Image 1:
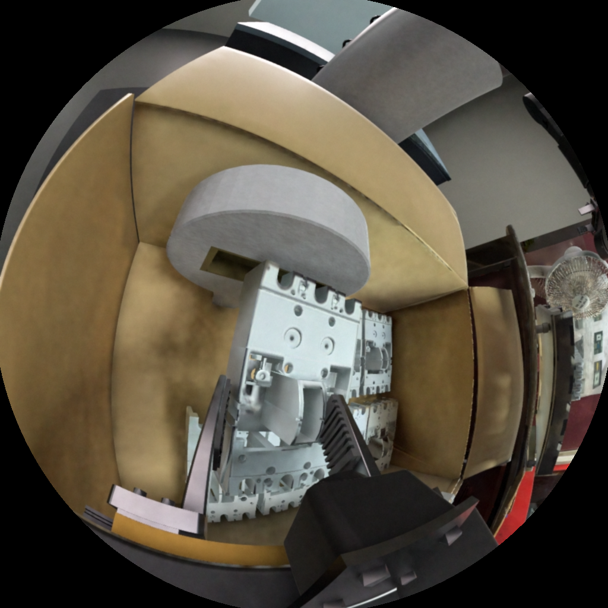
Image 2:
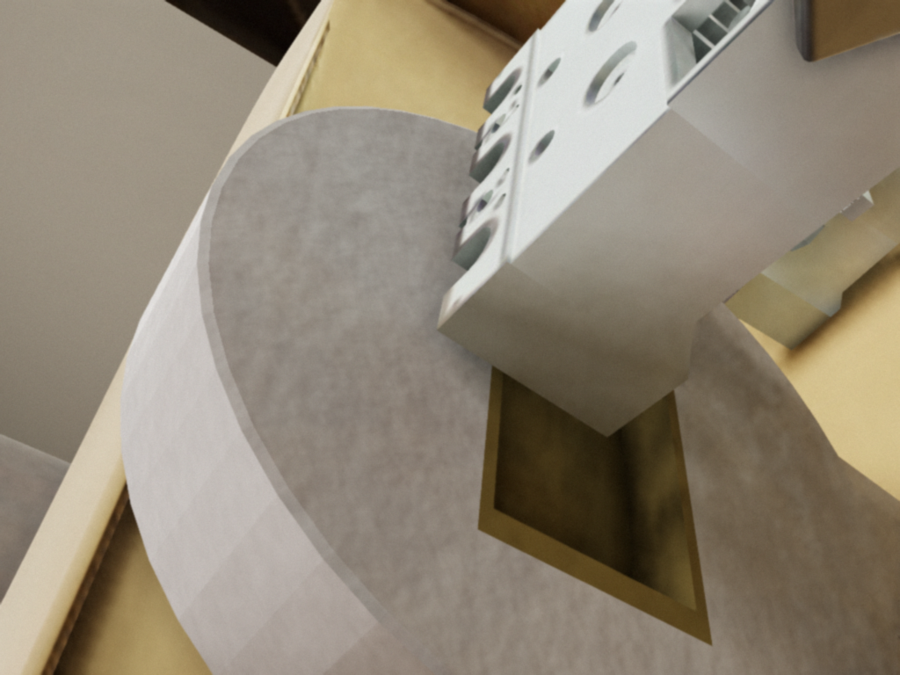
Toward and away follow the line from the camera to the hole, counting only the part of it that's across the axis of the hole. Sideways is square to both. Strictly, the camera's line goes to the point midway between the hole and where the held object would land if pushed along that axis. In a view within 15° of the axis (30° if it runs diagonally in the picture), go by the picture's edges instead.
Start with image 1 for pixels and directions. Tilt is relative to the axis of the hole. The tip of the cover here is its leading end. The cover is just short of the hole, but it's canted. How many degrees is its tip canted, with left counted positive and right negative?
-6°
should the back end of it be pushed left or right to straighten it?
right
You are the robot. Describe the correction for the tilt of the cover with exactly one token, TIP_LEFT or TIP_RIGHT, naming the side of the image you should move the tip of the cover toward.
TIP_LEFT
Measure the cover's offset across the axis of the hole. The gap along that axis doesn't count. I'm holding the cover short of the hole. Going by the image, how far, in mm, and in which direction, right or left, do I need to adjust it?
27.4 mm, left
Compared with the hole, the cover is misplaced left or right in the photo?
Right
